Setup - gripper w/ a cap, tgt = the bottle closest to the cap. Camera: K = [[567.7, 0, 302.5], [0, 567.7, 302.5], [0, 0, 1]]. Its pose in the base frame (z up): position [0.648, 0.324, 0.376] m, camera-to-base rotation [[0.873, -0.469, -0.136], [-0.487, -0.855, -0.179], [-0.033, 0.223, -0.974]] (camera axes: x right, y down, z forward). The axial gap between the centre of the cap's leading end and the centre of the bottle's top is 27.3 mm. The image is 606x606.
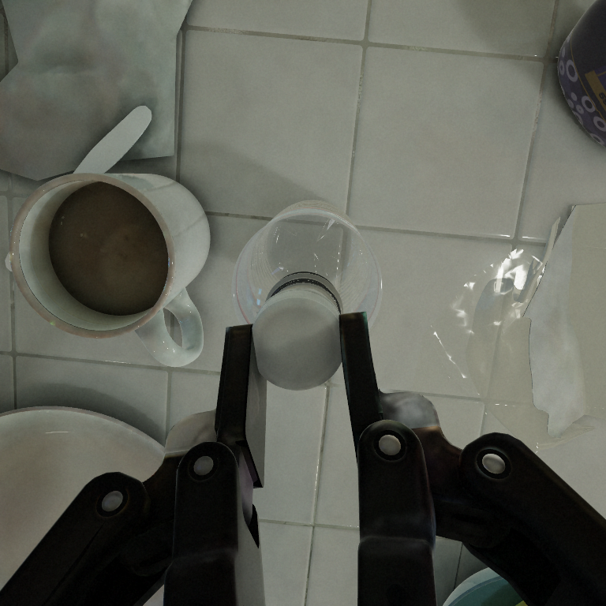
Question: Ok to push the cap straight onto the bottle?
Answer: No. Shift the cap 3.1 mm toward the bottom of the picture. Then slide it straight on.
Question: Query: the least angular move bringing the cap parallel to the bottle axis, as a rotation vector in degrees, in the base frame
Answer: [2, -1, 0]
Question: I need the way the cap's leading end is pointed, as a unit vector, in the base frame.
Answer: [-0.02, -0.03, -1.00]
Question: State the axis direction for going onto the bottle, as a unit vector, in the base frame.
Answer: [0.00, 0.00, -1.00]
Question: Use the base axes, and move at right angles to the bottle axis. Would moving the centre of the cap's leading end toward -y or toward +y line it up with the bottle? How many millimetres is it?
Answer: 2.8 mm -y
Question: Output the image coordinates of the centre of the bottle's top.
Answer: [302, 319]
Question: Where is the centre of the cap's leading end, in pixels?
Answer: [298, 333]
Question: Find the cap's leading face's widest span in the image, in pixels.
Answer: 92
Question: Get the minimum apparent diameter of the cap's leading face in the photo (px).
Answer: 89
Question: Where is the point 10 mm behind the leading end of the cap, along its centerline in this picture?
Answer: [297, 343]
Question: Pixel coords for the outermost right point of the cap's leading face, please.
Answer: [345, 334]
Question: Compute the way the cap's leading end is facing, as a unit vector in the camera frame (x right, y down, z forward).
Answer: [0.03, -0.19, 0.98]
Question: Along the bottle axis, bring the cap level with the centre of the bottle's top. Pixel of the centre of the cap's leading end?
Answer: [302, 310]
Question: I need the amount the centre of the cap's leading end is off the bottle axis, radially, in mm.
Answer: 3.1
